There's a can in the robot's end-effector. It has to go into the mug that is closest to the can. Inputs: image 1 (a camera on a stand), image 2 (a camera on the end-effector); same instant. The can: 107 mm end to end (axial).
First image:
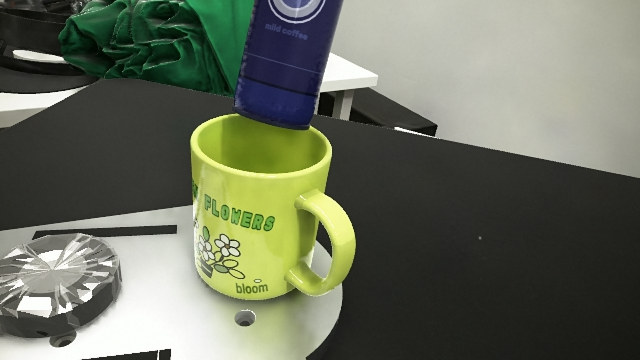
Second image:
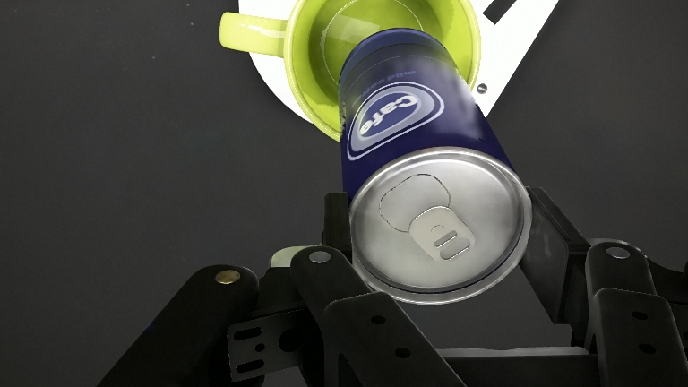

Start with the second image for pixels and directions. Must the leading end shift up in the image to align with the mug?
Yes

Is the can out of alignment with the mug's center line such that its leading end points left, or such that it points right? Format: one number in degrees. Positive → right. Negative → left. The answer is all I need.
-3

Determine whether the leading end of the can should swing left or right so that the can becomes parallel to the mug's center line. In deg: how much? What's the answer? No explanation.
3° right

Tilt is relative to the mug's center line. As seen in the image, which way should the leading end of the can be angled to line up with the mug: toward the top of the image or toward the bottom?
bottom

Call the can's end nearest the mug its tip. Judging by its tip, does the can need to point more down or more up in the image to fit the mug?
down
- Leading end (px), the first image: (270, 118)
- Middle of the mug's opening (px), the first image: (263, 139)
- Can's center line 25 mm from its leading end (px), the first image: (280, 79)
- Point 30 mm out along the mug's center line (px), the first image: (267, 93)
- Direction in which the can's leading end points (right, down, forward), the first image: [-0.26, 0.93, 0.26]
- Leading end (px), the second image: (397, 86)
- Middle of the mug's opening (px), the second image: (382, 54)
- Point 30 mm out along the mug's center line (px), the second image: (385, 56)
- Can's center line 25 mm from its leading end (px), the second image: (404, 110)
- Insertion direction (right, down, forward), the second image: [0.02, -0.26, 0.97]
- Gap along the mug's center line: 9 mm
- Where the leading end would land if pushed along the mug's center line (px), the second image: (396, 84)
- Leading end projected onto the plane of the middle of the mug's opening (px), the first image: (269, 131)
